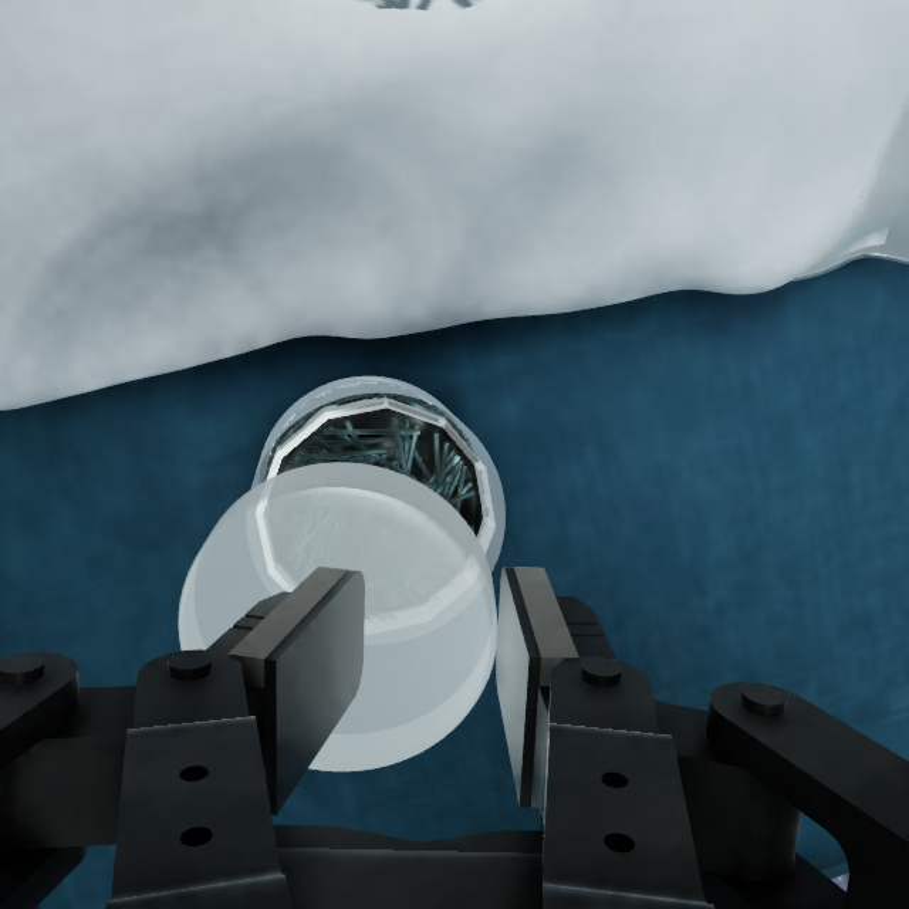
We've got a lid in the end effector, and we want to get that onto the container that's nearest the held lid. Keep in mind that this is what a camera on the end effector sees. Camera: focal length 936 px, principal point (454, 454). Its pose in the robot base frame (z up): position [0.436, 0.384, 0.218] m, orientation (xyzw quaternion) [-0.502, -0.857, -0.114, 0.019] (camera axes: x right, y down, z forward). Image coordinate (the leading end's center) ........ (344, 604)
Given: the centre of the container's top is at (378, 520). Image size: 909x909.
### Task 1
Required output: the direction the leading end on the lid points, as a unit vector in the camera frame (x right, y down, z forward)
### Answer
[-0.02, -0.30, 0.96]
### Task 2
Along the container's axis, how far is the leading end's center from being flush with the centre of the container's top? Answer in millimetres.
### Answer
Can't tell exactly from nearly end-on: about 13 to 33 mm. A look from the side would settle it.
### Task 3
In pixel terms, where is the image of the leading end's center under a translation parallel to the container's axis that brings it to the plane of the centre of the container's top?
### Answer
(341, 573)
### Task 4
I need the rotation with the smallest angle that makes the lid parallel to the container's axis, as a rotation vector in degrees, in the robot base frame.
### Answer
[-3, -10, 0]
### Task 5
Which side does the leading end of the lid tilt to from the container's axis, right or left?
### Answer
Right
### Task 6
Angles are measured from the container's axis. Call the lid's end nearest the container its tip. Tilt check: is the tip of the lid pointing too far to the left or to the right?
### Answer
right
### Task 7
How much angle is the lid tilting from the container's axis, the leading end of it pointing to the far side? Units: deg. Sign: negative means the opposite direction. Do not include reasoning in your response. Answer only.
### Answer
-6
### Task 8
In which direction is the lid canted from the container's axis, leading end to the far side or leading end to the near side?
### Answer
Near side
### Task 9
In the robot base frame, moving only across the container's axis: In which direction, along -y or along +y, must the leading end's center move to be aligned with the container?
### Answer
+y
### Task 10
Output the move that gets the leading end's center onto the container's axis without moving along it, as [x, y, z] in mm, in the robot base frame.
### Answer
[-12.9, 1.1, 0.0]
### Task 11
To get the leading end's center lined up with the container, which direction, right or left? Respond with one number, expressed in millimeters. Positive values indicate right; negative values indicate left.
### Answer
+8.9
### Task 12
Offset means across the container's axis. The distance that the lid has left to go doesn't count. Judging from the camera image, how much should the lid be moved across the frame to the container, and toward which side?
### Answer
8.9 mm toward the right
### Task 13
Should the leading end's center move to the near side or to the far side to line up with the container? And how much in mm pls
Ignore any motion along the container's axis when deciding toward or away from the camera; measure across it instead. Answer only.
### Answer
Near side, 9.4 mm
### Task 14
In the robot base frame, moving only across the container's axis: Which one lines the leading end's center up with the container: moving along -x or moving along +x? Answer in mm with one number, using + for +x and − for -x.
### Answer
-12.9
